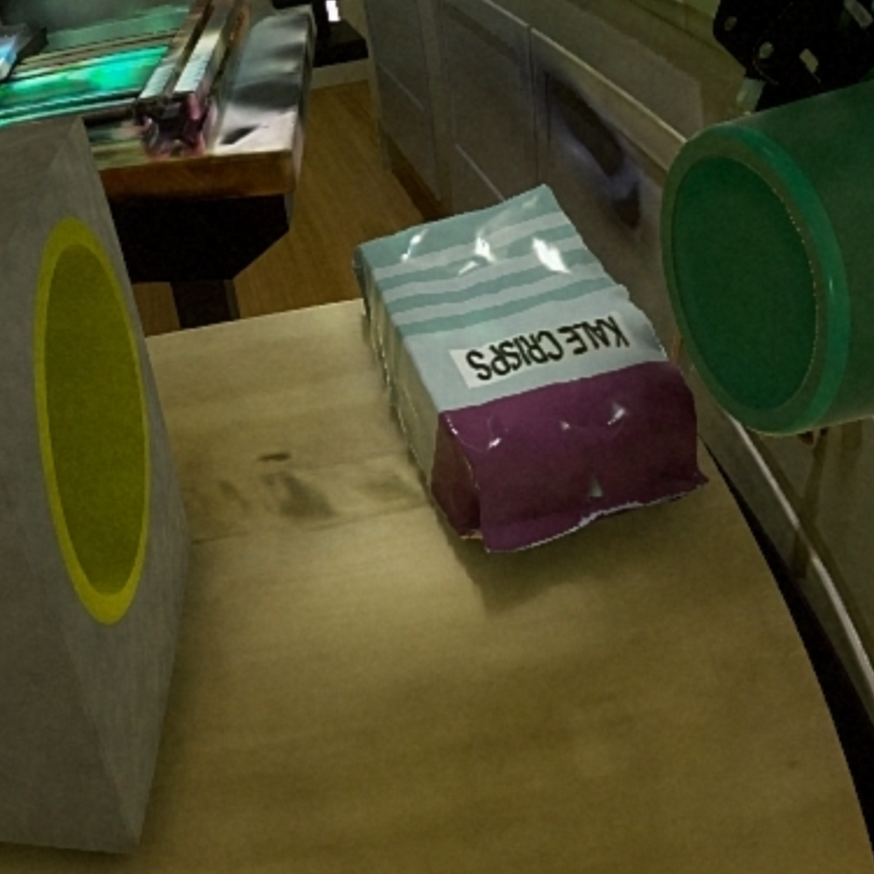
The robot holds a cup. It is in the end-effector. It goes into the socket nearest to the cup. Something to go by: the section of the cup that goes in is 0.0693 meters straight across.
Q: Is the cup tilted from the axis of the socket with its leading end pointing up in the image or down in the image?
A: down
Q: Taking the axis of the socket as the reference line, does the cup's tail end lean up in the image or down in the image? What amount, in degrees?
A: up, 8.6 degrees
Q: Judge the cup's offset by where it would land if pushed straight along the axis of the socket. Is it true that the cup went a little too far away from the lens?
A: Yes
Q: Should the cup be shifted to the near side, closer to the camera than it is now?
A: Yes
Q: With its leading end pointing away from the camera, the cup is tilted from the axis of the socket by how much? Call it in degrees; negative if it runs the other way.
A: -8.8
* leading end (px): (736, 284)
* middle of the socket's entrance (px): (104, 419)
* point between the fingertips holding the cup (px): (830, 304)
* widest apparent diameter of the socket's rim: 355 px
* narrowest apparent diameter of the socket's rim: 94 px
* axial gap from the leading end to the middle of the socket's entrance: 141.9 mm
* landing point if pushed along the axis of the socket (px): (111, 337)
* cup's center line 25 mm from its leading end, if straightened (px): (822, 281)
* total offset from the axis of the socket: 21.7 mm
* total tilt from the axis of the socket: 12.3 degrees
